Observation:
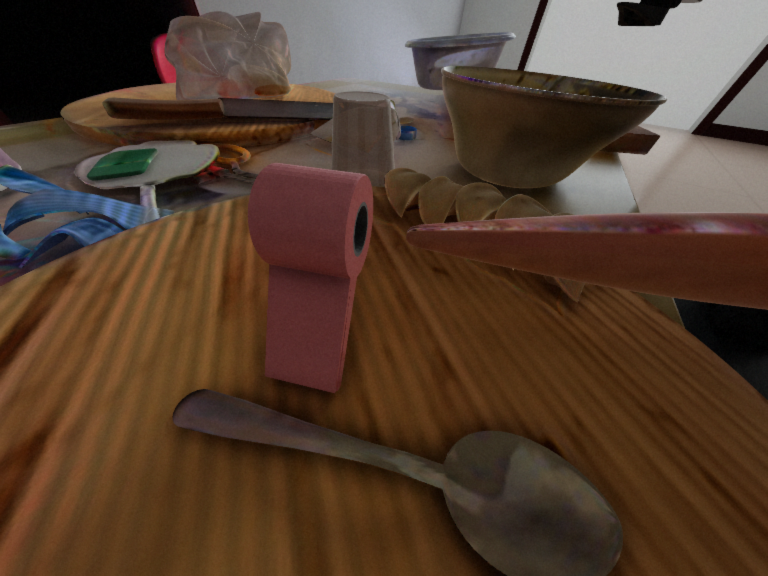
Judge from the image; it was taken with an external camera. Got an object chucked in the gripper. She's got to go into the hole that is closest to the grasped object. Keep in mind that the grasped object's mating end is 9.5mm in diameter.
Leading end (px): (406, 235)
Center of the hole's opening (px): (361, 230)
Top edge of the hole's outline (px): (364, 205)
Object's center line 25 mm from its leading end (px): (487, 241)
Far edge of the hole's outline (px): (366, 230)
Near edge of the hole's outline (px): (354, 229)
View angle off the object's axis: 87 deg
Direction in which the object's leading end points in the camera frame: [-0.99, -0.10, 0.12]
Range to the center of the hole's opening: 8.1 cm
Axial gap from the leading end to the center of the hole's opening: 0.015 m
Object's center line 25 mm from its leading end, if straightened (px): (486, 248)
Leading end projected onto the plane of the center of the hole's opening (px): (361, 228)
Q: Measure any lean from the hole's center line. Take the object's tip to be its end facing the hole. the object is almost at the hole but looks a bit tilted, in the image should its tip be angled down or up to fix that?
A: its tip should be angled up.
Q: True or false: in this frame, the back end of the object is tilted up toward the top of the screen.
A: True
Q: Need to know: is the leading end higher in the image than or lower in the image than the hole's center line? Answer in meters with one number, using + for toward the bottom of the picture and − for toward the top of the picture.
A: -0.001
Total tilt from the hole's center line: 5 deg
